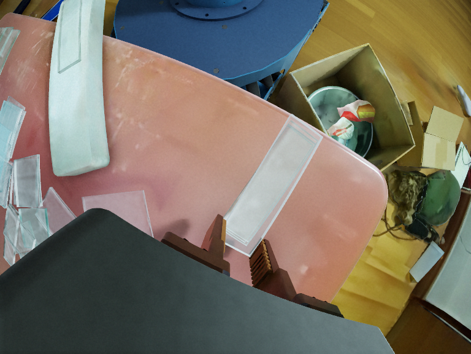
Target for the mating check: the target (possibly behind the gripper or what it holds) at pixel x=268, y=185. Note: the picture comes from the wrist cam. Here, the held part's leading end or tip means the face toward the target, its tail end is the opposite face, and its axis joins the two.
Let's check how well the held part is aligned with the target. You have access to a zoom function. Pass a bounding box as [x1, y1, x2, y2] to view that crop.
[170, 60, 390, 280]
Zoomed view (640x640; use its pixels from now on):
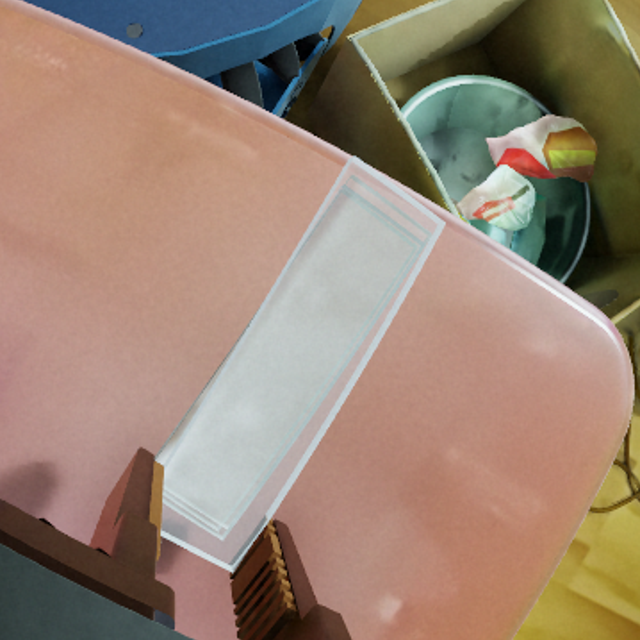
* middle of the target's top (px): [285, 364]
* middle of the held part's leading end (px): [292, 366]
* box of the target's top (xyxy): [135, 181, 427, 543]
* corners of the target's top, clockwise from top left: [343, 181], [427, 244], [223, 543], [135, 486]
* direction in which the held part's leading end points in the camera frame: [-0.11, -0.09, 0.99]
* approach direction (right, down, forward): [0.00, -0.04, 1.00]
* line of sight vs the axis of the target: 9.5°
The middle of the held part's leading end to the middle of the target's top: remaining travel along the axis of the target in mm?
Unclear from nearly end-on: about 0 to 14 mm. A look from the side would settle it.
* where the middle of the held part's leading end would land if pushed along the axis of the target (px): [285, 363]
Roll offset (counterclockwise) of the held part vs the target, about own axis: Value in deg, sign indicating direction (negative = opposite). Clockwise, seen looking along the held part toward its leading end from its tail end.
3.0
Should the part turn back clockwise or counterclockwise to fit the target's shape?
clockwise
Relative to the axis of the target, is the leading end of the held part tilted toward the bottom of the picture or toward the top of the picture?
up
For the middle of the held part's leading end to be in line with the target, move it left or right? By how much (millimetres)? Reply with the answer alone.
0.1 mm right
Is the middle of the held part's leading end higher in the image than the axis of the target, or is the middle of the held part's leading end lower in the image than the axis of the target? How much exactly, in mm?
0.3 mm higher
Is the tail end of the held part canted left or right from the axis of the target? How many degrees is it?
6.2° right
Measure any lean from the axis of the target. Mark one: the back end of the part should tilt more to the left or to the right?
left
